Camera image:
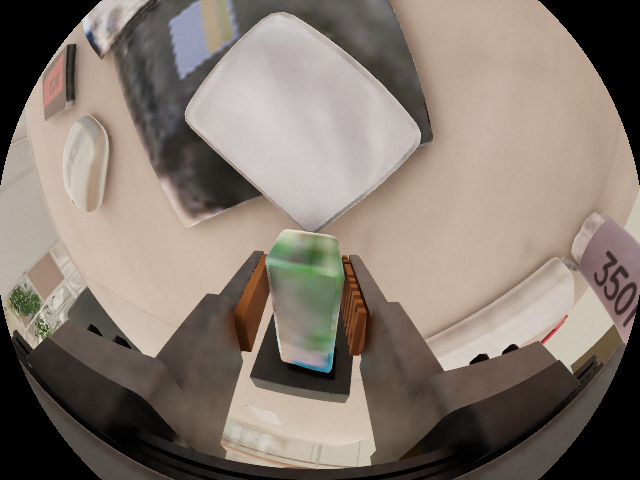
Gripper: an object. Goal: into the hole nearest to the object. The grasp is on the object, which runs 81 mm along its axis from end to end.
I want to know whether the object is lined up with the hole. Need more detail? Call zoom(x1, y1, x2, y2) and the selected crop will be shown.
zoom(180, 200, 400, 420)
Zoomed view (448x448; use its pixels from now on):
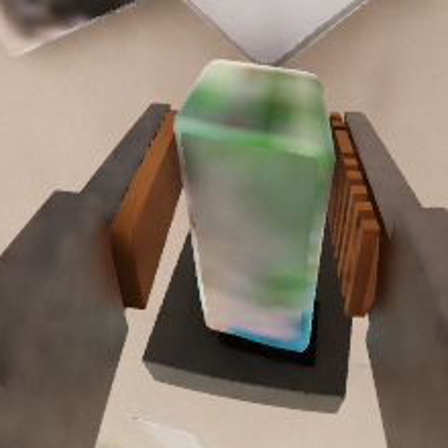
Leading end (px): (261, 312)
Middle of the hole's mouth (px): (271, 326)
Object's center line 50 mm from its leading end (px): (258, 207)
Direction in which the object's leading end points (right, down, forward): [-0.03, 0.83, 0.55]
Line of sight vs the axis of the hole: 24°
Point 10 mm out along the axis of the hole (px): (272, 313)
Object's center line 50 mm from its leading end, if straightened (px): (260, 212)
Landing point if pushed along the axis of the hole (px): (261, 327)
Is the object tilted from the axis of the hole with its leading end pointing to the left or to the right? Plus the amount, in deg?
0°
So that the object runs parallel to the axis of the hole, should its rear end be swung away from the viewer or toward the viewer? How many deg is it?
Toward, 1°
